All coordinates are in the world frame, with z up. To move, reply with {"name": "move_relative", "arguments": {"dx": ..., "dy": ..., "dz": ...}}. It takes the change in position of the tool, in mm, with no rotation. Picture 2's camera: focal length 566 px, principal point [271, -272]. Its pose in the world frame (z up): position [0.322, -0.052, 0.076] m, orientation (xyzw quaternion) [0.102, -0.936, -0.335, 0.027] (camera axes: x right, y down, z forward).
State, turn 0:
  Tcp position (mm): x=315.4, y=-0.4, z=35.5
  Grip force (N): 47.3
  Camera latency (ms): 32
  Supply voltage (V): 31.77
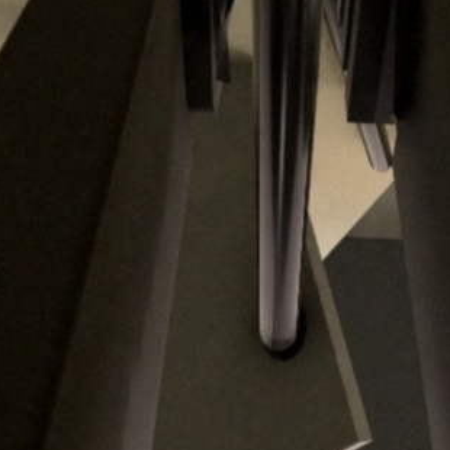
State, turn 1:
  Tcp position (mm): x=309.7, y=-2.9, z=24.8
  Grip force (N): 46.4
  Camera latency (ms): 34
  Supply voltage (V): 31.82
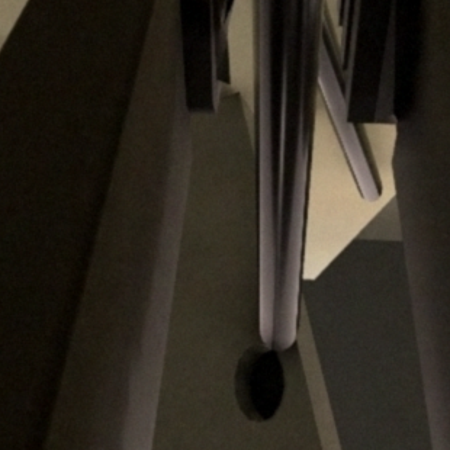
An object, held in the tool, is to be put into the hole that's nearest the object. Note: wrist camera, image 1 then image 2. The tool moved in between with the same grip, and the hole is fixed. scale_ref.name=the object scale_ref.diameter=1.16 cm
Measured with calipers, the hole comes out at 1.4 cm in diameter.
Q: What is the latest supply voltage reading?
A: 31.82 V

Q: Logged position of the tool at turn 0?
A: x=315.4, y=-0.4, z=35.5
